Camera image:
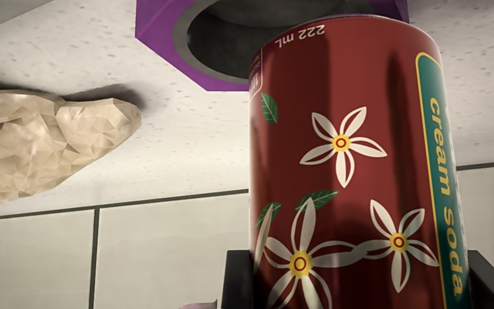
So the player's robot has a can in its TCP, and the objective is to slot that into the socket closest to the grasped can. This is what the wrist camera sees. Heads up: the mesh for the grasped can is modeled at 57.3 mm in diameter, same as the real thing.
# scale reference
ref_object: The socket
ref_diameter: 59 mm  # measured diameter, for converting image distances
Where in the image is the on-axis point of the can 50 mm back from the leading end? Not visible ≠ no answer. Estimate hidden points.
x=351, y=213
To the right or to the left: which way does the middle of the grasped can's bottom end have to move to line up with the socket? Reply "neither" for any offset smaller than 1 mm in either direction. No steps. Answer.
Left
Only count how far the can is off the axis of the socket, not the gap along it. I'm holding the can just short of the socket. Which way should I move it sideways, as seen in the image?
Left.
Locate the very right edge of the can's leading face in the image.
x=421, y=50
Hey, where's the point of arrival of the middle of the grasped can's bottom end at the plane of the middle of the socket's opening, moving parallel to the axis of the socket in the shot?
x=338, y=22
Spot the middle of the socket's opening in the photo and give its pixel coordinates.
x=275, y=40
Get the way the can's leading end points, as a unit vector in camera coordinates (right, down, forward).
[0.00, -0.94, 0.35]
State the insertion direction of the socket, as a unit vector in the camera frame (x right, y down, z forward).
[-0.02, -0.95, 0.32]
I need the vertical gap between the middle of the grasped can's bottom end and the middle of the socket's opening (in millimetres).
12 mm
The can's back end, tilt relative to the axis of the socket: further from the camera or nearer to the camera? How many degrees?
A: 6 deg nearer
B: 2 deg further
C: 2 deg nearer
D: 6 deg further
C
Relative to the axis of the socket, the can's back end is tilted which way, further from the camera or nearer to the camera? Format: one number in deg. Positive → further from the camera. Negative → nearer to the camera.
-2
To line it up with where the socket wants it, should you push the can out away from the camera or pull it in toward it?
Push out
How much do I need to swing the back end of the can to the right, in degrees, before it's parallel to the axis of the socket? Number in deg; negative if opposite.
1
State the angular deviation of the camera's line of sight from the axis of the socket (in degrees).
60 deg
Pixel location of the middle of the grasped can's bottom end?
x=341, y=55
